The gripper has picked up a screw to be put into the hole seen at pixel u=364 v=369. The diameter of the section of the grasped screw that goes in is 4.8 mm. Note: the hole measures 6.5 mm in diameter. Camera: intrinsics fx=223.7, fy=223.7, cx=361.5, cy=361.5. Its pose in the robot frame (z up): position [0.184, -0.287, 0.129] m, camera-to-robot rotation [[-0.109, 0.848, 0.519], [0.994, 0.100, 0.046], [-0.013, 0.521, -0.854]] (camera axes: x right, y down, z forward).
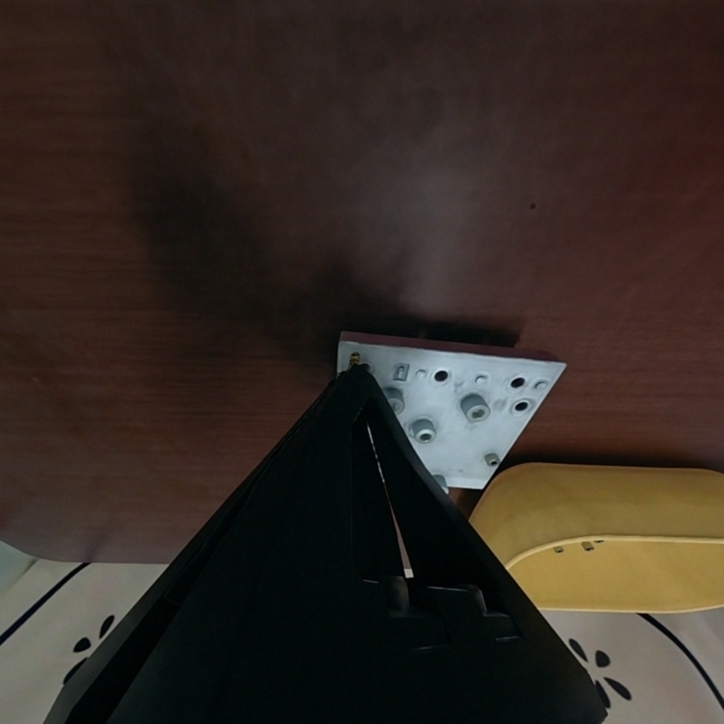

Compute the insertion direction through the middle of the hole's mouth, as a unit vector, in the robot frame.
[0.00, 0.00, -1.00]
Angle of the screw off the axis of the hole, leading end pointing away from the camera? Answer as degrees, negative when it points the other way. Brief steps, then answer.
If it were straight, the screw would be seen about 30° from end-on
It's seen about 35° from end-on
Its tail end leans 35 - 30 = 5° farther from the camera, so its leading end points closer to the camera
=> -5
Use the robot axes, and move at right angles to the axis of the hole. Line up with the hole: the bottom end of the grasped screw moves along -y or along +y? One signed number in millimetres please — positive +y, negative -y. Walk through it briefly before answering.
Move right ≈ 4.5 mm, along [-0.07, 1.00, 0.00]
Move farther from the camera ≈ 8.5 mm, along [1.00, 0.07, 0.00]
y: 4.5 × 1.0 + 8.5 × 0.07 = 5.1 mm
=> 5.1
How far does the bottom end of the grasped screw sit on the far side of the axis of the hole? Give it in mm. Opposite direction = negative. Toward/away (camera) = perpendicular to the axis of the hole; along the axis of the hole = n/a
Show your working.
Leading end at [355, 354], hole at [364, 369]
Gap along the axis ≈ 0.8 mm
Pushed straight in, it lands at [355, 354]
Its miss has a component of 14.8 px closer to the camera
Scale that way ≈ 1.74 px/mm
Offset = 14.8 / 1.74 = 8.5 mm
=> -8.5
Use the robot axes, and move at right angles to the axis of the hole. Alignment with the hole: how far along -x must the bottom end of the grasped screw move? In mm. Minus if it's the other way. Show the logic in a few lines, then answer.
Move right ≈ 4.5 mm, along [-0.07, 1.00, 0.00]
Move farther from the camera ≈ 8.5 mm, along [1.00, 0.07, 0.00]
x: 4.5 × -0.07 + 8.5 × 1.0 = 8.2 mm
=> -8.2
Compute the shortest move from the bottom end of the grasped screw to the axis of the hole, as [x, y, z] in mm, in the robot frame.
[8.2, 5.1, 0.0]
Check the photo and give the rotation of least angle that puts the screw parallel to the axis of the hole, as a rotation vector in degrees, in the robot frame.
[-2, -5, 0]
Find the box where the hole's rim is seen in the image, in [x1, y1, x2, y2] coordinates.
[357, 363, 370, 374]
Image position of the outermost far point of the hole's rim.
[364, 374]
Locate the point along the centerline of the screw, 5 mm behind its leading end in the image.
[354, 361]
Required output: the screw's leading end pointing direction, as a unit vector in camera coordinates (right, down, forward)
[0.06, -0.59, 0.80]
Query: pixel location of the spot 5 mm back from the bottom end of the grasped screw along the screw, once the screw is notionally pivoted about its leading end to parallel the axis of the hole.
[355, 360]
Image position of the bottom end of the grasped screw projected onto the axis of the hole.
[364, 370]
